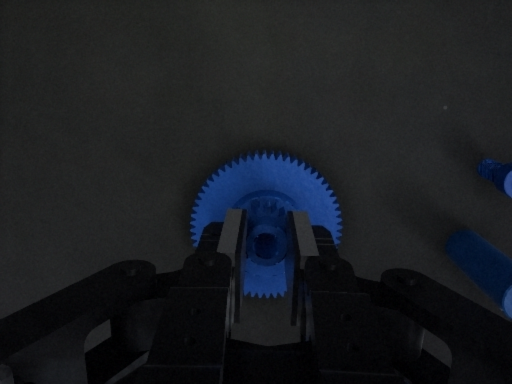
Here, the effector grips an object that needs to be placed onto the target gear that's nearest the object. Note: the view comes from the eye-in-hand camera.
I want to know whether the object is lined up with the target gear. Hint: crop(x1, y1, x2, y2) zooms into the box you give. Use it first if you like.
crop(150, 130, 350, 330)
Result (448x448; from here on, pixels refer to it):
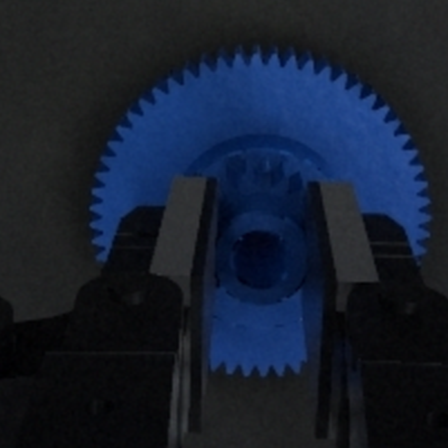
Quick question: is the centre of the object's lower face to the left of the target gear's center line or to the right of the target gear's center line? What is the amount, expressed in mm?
Left, 0.2 mm
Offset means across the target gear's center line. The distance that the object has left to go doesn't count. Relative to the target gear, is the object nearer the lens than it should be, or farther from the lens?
Nearer
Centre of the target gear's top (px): (260, 241)
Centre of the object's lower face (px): (258, 219)
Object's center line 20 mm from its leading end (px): (261, 259)
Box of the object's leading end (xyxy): [194, 156, 323, 279]
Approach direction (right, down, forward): [0.01, -0.25, 0.97]
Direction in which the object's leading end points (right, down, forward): [0.00, -0.23, 0.97]
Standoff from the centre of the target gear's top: 1.5 mm
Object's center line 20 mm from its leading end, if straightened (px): (259, 262)
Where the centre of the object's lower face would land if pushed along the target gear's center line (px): (258, 216)
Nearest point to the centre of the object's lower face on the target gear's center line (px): (260, 244)
